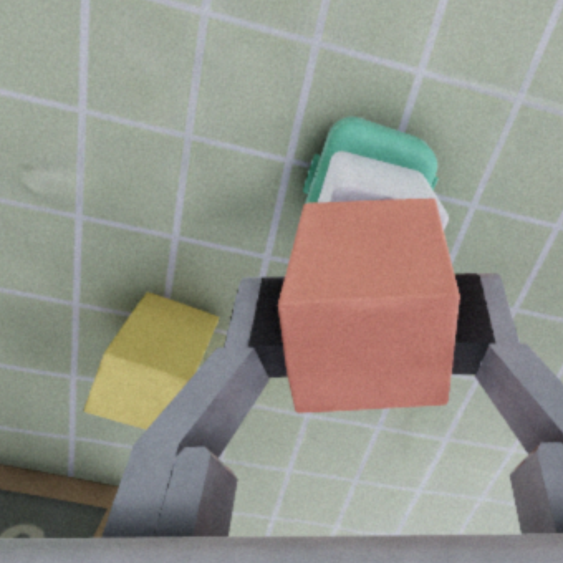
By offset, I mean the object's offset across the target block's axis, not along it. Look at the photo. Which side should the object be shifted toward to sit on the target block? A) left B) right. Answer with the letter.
B
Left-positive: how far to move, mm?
-2 mm
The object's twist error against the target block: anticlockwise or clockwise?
The twist error is anticlockwise.
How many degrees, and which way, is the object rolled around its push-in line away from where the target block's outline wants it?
18° counterclockwise.
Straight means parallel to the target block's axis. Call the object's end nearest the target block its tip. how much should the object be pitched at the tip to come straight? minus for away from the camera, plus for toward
-5°
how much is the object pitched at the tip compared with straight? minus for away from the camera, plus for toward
+5°
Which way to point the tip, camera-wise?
Away from the camera.
